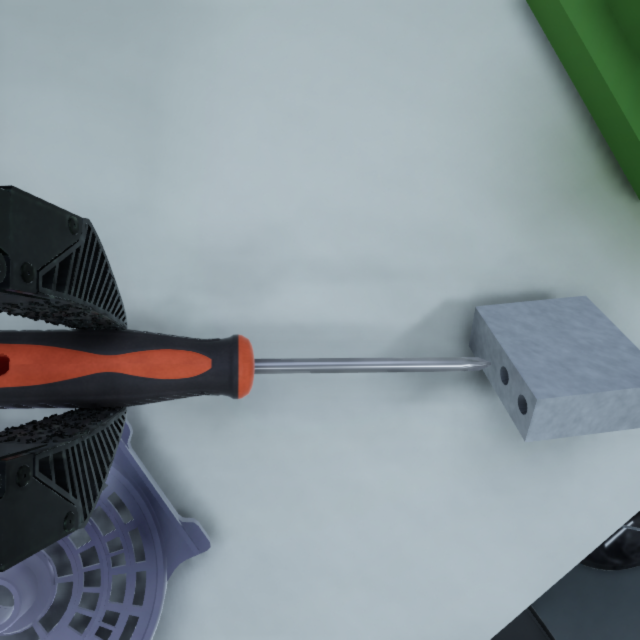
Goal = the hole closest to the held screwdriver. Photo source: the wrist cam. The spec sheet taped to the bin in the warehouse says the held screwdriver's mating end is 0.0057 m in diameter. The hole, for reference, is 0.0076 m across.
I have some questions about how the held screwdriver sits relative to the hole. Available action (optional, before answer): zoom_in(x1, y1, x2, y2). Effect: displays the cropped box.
zoom_in(410, 300, 530, 420)
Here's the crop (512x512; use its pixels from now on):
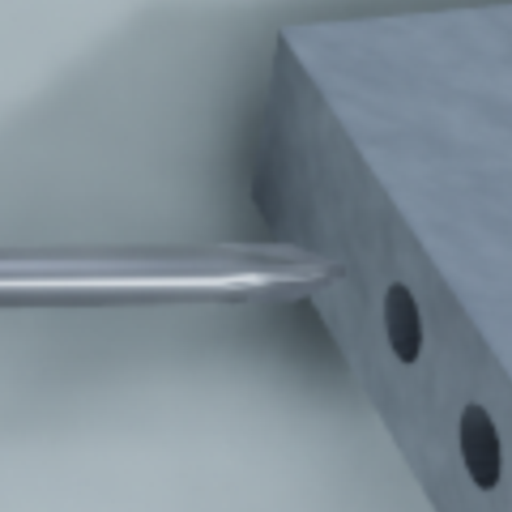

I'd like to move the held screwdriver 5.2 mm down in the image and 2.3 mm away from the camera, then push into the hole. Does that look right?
Not yet. Tilt the held screwdriver's back end 5.3° down in the image and 4.2° away from the camera, pivoting on its leading end. Then make that move, and guide it straight in.

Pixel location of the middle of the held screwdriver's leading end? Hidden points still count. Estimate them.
x=342, y=272

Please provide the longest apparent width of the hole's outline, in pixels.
83 px

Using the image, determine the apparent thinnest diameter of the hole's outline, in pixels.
34 px

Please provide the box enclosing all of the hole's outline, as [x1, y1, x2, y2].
[385, 282, 420, 363]

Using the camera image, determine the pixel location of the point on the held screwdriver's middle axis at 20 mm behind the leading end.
x=135, y=274

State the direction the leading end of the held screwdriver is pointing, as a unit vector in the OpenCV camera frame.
[0.99, 0.00, 0.16]

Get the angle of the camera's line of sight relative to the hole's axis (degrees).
66.3°

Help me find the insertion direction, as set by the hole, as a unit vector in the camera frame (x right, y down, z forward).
[0.99, -0.10, 0.10]

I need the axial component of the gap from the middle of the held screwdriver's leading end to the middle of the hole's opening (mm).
5.9 mm

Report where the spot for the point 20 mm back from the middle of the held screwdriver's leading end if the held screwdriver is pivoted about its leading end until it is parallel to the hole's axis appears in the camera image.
x=132, y=295

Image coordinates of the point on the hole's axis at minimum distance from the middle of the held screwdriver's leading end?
x=341, y=329

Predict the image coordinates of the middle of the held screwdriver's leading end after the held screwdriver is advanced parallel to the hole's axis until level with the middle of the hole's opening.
x=404, y=265
